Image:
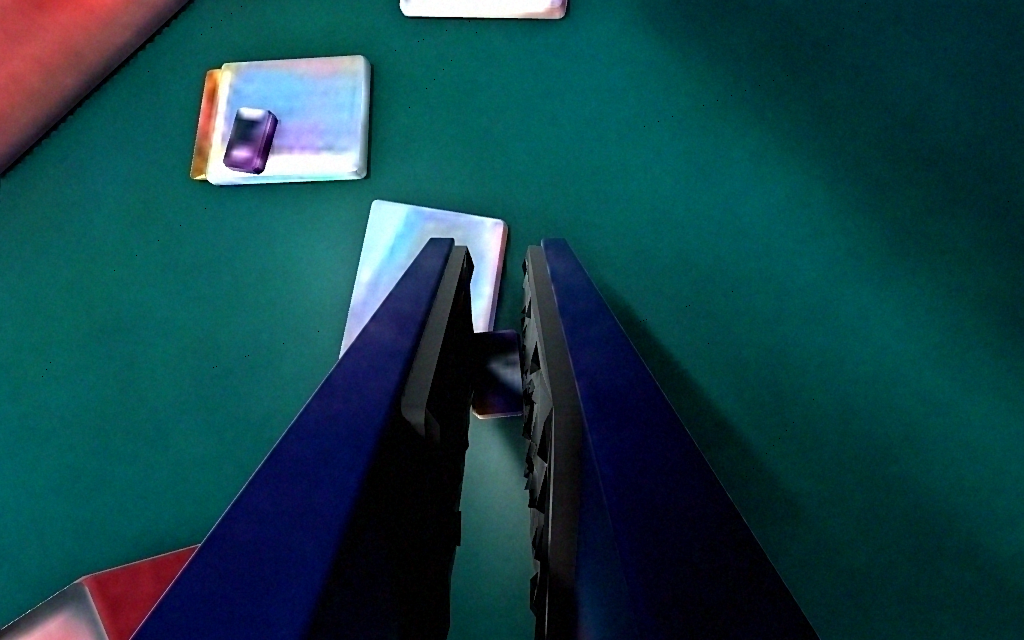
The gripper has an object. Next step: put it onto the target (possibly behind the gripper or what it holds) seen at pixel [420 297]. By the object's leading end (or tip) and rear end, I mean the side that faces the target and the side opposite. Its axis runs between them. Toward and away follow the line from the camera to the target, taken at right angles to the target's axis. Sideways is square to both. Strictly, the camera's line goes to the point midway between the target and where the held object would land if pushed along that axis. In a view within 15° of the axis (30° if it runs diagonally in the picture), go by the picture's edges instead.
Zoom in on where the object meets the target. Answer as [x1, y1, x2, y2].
[230, 40, 830, 640]
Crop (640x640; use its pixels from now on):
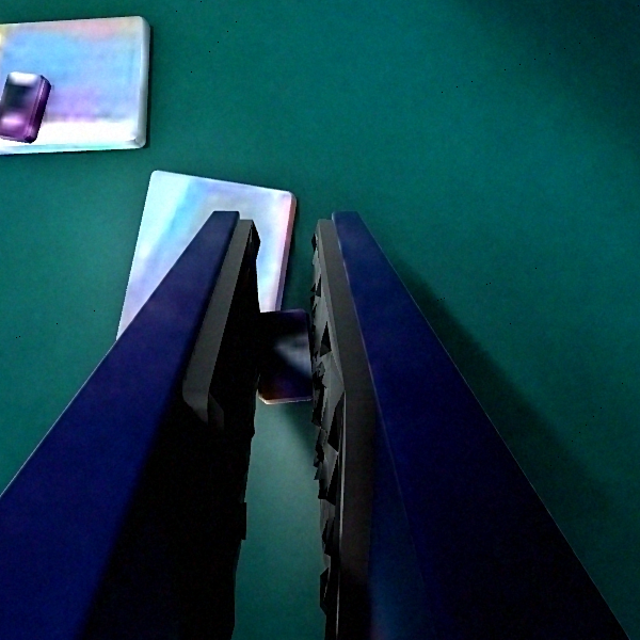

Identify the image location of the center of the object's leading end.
(284, 357)

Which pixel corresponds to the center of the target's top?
(202, 274)

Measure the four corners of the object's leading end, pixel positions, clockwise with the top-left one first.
(252, 315), (308, 310), (317, 399), (260, 405)

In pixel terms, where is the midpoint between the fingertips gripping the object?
(285, 303)

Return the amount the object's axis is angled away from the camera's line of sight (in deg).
6.3 degrees

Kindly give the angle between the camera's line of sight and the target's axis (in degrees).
21.7 degrees

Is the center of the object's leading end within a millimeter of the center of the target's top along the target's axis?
No

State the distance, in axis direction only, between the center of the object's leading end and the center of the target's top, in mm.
15.0 mm

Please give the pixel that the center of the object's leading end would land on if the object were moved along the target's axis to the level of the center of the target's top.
(300, 363)

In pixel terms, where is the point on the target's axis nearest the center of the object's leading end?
(173, 255)

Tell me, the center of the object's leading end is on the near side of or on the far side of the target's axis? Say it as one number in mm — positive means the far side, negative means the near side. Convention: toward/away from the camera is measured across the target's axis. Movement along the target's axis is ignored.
-24.1

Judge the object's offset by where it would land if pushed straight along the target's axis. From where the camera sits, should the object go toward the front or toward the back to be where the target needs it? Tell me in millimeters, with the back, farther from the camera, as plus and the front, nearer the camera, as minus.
+24.1 mm

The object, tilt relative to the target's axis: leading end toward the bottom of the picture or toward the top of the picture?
Down

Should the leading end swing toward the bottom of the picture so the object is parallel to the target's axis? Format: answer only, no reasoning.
No

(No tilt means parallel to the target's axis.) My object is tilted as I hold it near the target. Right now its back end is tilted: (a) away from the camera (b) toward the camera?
b

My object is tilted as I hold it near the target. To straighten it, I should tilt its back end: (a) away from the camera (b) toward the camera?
a

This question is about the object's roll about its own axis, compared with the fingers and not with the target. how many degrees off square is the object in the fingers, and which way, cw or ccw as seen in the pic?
5.6° ccw
